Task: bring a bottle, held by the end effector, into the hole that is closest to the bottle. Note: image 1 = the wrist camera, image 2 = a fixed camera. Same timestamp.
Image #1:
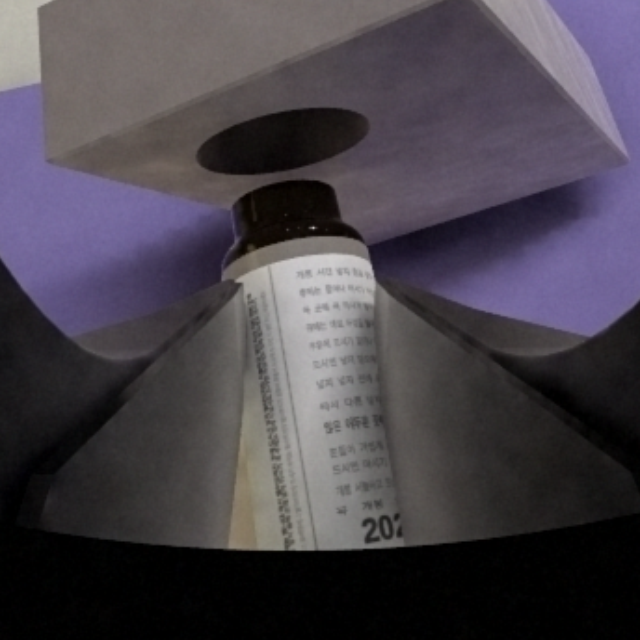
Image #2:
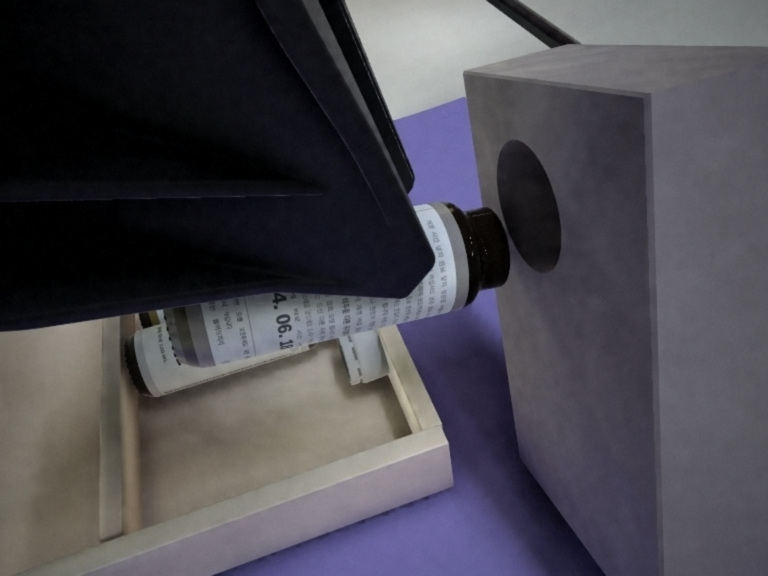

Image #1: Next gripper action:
Tilt the bottle's back end 7 degrees to the far side, pivoting on its leading end. Move the bottle 2 mm right and 11 mm to the near side. Then slide it straight in.
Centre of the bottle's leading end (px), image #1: x=283, y=203
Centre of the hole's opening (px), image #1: x=283, y=143
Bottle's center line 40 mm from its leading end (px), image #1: x=333, y=466
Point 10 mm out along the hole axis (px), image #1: x=295, y=203
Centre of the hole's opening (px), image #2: x=526, y=207
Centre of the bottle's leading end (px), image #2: x=490, y=247
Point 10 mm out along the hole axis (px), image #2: x=482, y=220
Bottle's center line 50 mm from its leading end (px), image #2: x=269, y=293
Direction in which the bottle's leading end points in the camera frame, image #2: [0.95, -0.20, 0.24]
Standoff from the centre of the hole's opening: 6 mm
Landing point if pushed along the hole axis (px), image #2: x=517, y=239
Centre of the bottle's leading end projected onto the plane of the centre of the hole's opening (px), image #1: x=276, y=167
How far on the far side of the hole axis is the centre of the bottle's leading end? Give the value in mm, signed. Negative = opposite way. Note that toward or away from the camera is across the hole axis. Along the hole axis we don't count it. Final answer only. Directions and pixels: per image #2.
10
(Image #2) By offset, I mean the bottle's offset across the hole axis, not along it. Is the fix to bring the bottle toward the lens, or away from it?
Toward the lens, 10 mm.
